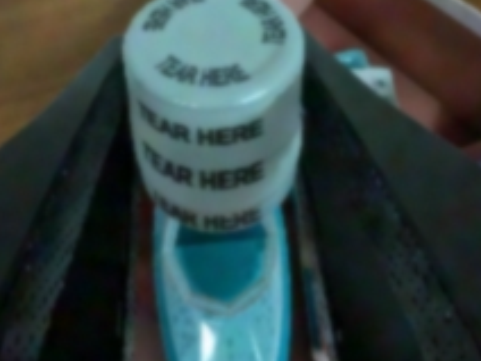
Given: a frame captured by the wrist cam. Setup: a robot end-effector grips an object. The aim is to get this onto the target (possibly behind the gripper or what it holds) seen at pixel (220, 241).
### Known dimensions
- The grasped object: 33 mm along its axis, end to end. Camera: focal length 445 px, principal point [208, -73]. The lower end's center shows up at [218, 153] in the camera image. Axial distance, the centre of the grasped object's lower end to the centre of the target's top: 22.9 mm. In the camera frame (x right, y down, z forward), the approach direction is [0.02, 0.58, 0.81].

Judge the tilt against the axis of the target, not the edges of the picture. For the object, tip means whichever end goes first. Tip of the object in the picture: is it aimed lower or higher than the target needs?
lower
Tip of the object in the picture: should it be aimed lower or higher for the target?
higher
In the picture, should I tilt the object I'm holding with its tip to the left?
Yes
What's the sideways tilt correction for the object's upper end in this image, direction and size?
Right, 2°
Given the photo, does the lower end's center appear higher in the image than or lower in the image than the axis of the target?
Higher
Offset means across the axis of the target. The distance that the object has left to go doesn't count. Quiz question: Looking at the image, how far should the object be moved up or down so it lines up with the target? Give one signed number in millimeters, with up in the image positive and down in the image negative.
-14.7 mm
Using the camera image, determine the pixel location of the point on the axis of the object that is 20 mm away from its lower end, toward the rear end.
[215, 82]
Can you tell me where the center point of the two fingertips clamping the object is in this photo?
[211, 47]
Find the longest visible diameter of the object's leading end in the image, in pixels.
156 px
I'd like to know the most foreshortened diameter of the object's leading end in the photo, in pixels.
143 px
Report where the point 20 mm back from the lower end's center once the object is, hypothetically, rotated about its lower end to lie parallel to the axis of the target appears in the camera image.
[218, 132]
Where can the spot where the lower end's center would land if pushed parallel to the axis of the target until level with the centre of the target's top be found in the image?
[218, 169]
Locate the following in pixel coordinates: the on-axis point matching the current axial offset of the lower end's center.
[221, 240]
